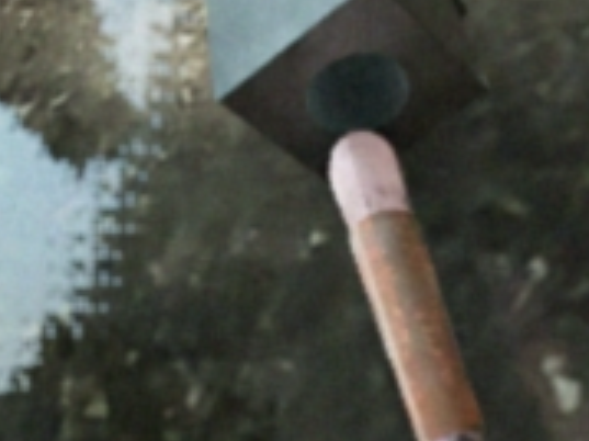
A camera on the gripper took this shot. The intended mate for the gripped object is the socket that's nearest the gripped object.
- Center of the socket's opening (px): (358,94)
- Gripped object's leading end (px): (354,137)
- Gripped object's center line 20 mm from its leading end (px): (392,256)
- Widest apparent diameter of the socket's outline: 106 px
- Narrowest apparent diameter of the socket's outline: 79 px
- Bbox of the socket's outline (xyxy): [305, 53, 409, 133]
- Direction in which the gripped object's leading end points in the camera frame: [-0.30, -0.68, 0.67]
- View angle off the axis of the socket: 41°
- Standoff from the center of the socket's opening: 4 mm
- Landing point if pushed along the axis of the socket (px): (350,120)
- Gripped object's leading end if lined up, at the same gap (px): (362,111)
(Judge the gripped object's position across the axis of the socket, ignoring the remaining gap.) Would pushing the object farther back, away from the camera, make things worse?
Yes
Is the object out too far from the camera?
Yes
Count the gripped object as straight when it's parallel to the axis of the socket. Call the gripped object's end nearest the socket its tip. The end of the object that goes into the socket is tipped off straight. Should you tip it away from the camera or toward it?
away
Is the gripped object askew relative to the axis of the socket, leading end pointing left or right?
Left
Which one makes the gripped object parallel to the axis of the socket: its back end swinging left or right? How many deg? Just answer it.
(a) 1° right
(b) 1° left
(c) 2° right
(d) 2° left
d
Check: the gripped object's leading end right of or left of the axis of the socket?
Left
